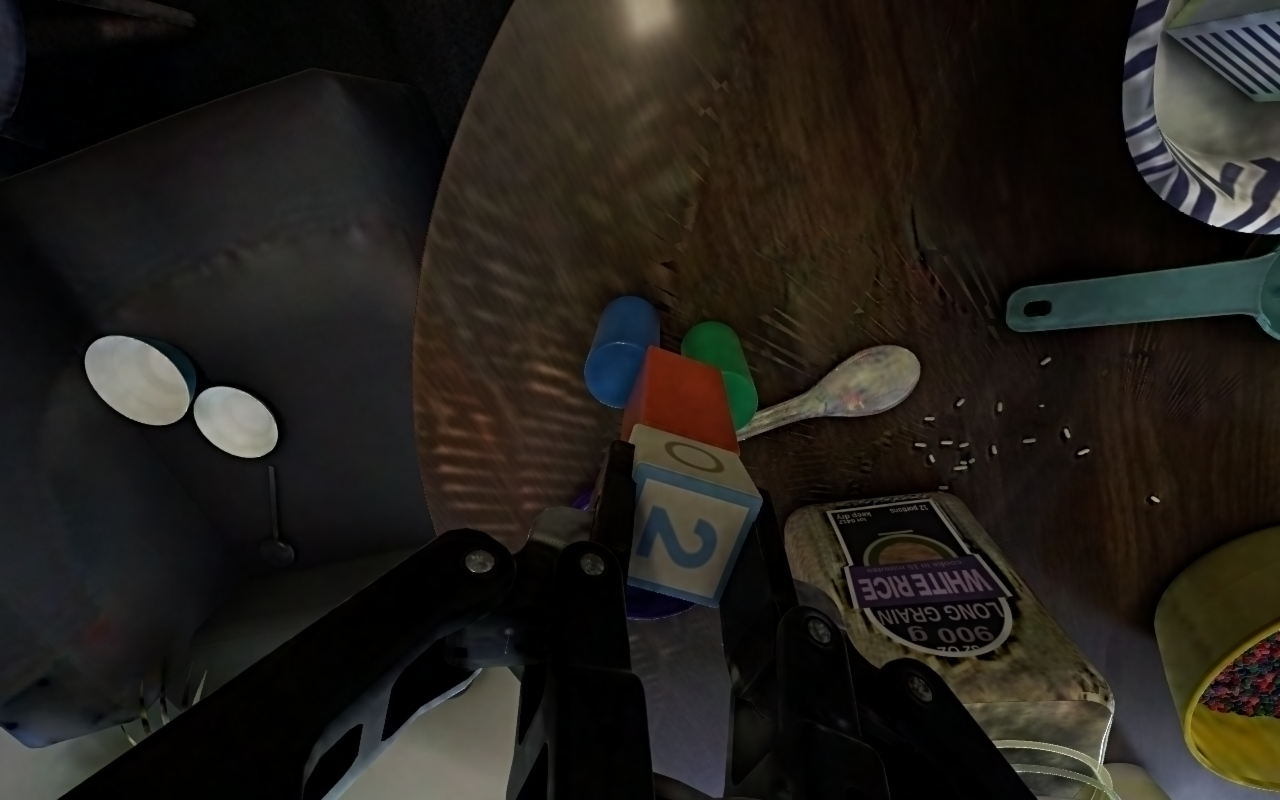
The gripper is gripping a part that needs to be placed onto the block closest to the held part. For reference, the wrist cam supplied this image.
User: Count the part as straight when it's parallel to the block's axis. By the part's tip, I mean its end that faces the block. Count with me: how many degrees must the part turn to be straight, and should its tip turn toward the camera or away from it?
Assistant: 12 degrees, toward the camera.
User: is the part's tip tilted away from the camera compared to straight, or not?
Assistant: yes
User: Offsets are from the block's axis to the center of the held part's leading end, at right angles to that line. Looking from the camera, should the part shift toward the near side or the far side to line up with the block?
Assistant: Far side
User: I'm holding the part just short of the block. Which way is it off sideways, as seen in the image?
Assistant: Left.
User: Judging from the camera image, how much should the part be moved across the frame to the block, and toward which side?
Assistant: 1.6 mm toward the right
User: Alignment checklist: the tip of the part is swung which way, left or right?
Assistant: left
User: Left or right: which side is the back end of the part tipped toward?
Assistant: Right
